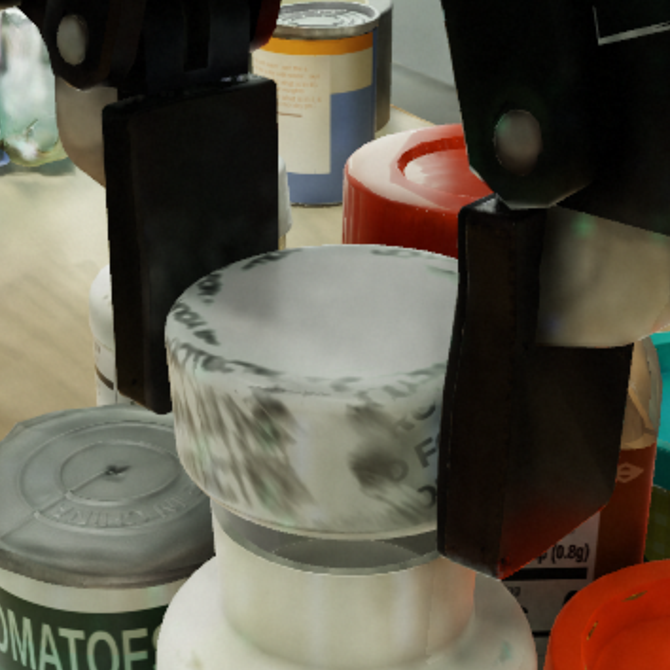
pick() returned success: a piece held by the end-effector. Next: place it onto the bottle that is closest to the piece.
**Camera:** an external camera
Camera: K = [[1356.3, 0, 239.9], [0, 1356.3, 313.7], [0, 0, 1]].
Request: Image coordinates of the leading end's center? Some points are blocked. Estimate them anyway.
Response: [349, 447]

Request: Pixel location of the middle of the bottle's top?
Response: [345, 495]

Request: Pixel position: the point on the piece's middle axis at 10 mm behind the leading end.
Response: [349, 368]

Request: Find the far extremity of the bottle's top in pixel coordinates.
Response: [346, 428]

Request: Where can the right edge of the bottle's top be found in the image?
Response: [484, 497]

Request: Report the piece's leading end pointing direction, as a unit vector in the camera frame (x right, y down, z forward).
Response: [0.04, 0.90, 0.43]

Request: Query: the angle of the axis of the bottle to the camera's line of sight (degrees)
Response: 58 deg

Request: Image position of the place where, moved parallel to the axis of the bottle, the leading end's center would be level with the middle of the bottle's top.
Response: [349, 508]

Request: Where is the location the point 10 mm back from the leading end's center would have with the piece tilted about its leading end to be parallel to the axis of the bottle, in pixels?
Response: [350, 367]

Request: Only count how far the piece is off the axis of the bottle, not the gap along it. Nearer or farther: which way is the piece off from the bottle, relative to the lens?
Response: Nearer

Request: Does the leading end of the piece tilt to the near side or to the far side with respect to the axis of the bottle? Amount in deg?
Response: far side, 1 deg

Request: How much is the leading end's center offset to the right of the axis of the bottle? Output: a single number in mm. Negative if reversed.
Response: 0
